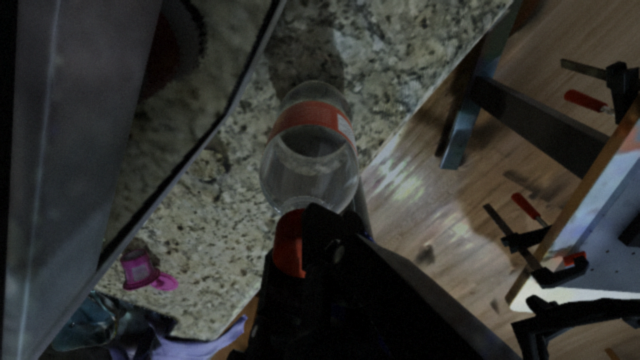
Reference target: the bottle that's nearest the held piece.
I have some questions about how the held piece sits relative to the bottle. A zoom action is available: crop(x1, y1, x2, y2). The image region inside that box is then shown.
crop(250, 170, 360, 280)
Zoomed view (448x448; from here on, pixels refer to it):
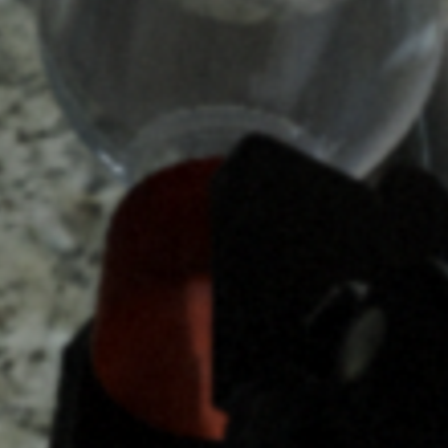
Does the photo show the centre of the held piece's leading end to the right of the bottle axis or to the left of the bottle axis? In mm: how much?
0 mm
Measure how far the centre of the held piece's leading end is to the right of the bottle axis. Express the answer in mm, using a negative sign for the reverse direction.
0
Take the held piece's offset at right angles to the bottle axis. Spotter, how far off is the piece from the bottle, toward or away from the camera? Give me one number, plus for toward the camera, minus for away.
+2 mm
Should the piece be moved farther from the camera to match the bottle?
Yes
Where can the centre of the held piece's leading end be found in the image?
[222, 246]
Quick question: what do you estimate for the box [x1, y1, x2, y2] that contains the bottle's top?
[103, 113, 343, 298]
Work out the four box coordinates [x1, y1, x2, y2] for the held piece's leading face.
[105, 157, 337, 327]
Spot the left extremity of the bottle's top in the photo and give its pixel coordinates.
[102, 199]
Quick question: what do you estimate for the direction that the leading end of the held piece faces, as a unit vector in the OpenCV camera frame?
[-0.01, -0.55, 0.84]
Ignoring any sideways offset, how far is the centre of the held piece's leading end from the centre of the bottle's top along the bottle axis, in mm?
10 mm
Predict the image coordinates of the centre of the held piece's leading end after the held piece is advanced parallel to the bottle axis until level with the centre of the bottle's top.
[226, 198]
